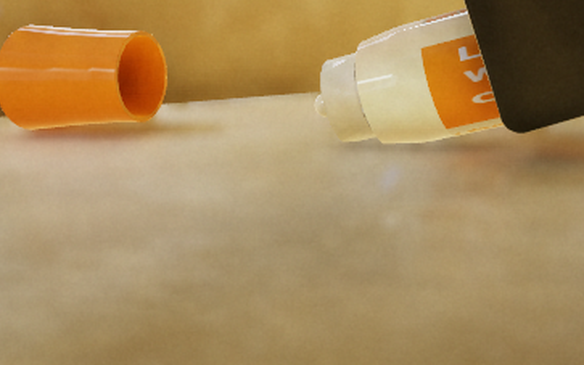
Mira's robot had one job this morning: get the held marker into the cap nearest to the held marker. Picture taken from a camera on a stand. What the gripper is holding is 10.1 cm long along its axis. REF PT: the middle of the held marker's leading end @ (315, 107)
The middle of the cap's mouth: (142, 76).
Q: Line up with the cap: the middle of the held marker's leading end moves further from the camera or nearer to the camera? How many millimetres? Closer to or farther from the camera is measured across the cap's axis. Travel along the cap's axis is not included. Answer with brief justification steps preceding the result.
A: Leading end at (315, 107), cap at (142, 76)
Gap along the axis ≈ 32.9 mm
Pushed straight in, it lands at (132, 105)
Its miss has a component of 9.4 px nearer to the camera
Scale that way ≈ 3.45 px/mm
Offset = 9.4 / 3.45 = 2.7 mm
Answer: further, 2.7 mm

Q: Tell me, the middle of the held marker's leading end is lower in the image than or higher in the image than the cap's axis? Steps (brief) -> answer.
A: Leading end at (315, 107), cap at (142, 76)
Gap along the axis ≈ 32.9 mm
Pushed straight in, it lands at (132, 105)
Its miss has a component of 29.2 px toward the bottom of the picture
Scale that way ≈ 5.97 px/mm
Offset = 29.2 / 5.97 = 4.9 mm
Answer: lower

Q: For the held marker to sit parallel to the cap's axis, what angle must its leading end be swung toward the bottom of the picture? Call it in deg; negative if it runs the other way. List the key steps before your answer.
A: Leading end at (315, 107)
20 mm back along its center line: (442, 76)
If it were straight, that would be at (446, 108)
The difference has a component of 32.0 px toward the top of the picture
At about 7.06 px/mm, that's 32.0 / 7.06 = 4.5 mm
Its tail end leans asin(4.5 / 20) = 13° that way, so its leading end points toward the bottom of the picture
Answer: -13
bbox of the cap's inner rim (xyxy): [117, 35, 164, 117]
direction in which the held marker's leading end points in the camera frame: [-0.90, 0.25, 0.37]
